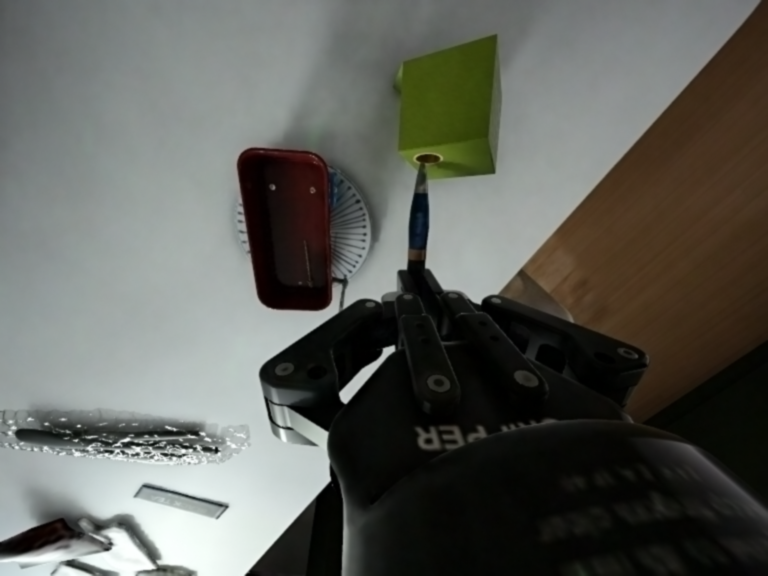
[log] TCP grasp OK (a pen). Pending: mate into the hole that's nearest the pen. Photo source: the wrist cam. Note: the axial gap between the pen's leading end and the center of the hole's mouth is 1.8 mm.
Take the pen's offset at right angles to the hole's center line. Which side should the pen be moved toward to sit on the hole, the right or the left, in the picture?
right
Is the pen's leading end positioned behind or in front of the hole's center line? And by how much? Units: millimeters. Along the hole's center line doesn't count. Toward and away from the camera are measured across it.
in front, 0.4 mm
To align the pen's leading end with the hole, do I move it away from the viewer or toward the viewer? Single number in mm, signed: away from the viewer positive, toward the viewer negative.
+0.4
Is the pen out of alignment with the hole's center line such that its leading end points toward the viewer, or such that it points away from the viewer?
toward
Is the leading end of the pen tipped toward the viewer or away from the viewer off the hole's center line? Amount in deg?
toward, 15°
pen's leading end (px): (422, 162)
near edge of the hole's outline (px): (428, 153)
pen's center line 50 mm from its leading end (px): (416, 256)
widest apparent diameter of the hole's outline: 25 px
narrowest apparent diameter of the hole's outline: 10 px
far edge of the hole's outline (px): (427, 163)
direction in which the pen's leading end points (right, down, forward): [0.02, -0.93, -0.35]
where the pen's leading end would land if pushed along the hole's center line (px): (423, 158)
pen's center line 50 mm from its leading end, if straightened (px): (416, 259)
